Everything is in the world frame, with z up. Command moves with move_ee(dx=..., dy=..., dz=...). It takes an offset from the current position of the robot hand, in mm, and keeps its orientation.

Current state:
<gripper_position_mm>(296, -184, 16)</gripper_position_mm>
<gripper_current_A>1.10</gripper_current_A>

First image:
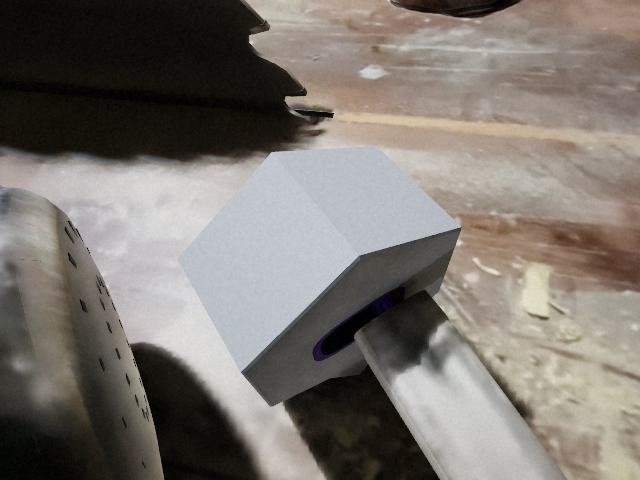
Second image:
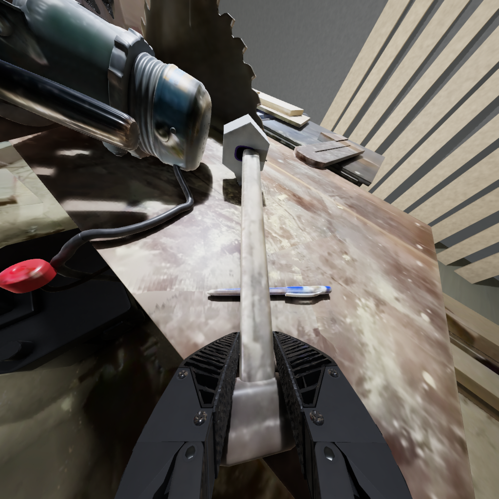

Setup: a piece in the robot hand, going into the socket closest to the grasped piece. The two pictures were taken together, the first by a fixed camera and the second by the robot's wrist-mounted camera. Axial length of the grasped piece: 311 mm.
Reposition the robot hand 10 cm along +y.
move_ee(dx=0, dy=100, dz=0)

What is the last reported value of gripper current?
1.10 A
